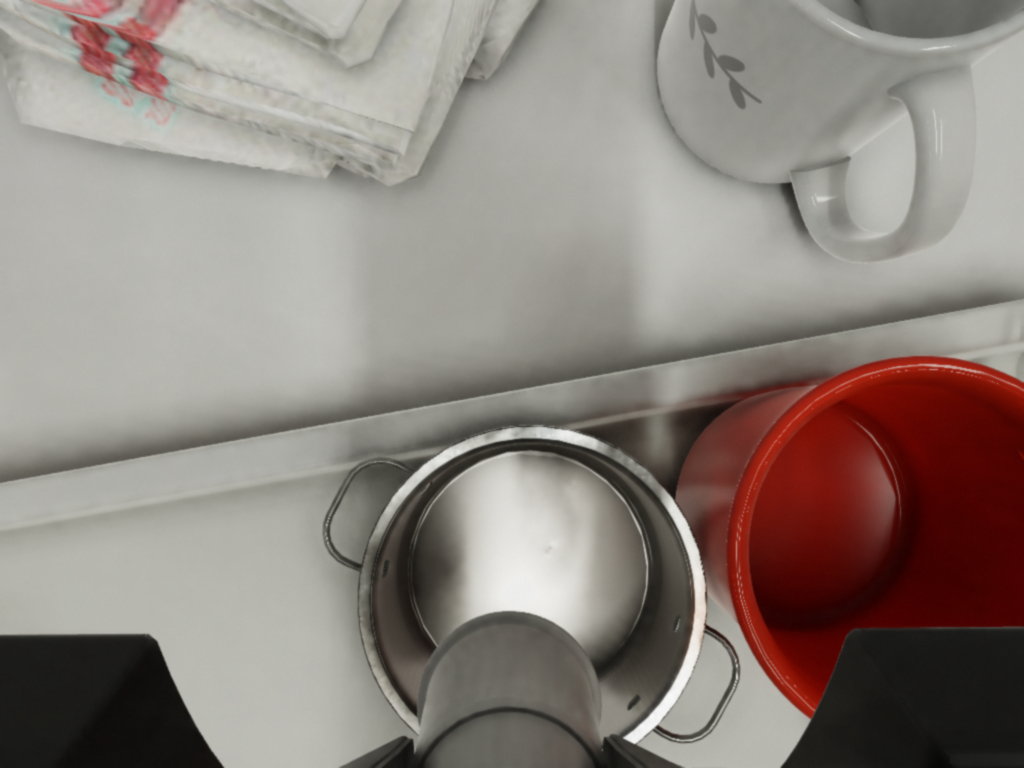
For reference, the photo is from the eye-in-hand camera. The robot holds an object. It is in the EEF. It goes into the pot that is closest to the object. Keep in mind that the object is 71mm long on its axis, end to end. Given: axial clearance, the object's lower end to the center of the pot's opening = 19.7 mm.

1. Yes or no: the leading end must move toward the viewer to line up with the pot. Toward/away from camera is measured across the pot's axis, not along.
yes
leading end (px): (509, 701)
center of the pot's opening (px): (532, 600)
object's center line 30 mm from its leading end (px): (509, 756)
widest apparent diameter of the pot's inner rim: 325 px
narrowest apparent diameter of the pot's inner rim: 320 px
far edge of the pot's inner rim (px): (538, 765)
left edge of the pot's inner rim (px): (370, 606)
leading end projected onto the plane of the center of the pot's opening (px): (509, 673)
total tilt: 1°
